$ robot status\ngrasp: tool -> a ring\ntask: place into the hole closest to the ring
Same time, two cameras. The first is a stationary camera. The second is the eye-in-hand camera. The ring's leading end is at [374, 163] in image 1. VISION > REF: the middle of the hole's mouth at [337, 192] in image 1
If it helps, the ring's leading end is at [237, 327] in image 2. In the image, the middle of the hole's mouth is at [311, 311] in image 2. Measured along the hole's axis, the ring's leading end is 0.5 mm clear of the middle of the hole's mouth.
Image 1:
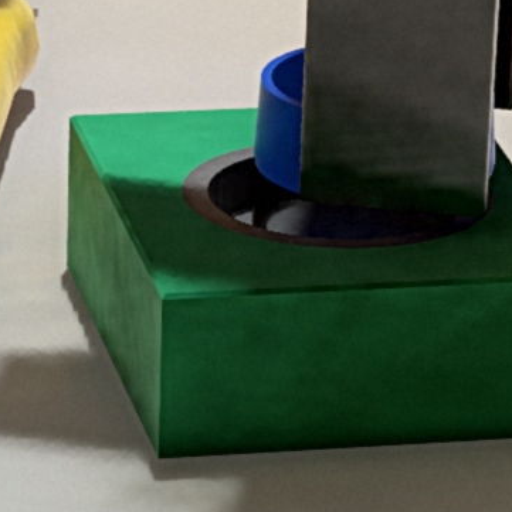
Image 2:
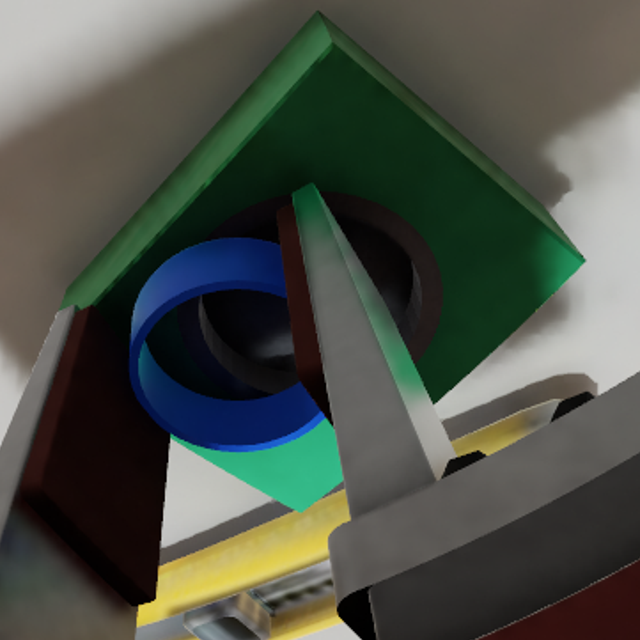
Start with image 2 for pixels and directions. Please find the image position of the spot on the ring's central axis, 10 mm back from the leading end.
[238, 364]
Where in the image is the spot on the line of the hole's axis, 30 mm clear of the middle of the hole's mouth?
[330, 435]
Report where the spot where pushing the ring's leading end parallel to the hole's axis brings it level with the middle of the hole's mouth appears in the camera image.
[237, 326]
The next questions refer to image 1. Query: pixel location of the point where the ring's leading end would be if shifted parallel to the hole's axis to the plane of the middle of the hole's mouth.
[373, 166]
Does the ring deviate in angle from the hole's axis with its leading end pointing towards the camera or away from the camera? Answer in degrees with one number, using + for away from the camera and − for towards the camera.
0.6
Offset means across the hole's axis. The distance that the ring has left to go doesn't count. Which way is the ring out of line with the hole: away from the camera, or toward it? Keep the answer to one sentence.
It is out of line away from the camera.
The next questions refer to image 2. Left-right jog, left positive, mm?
-11.7 mm
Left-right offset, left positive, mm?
11.7 mm
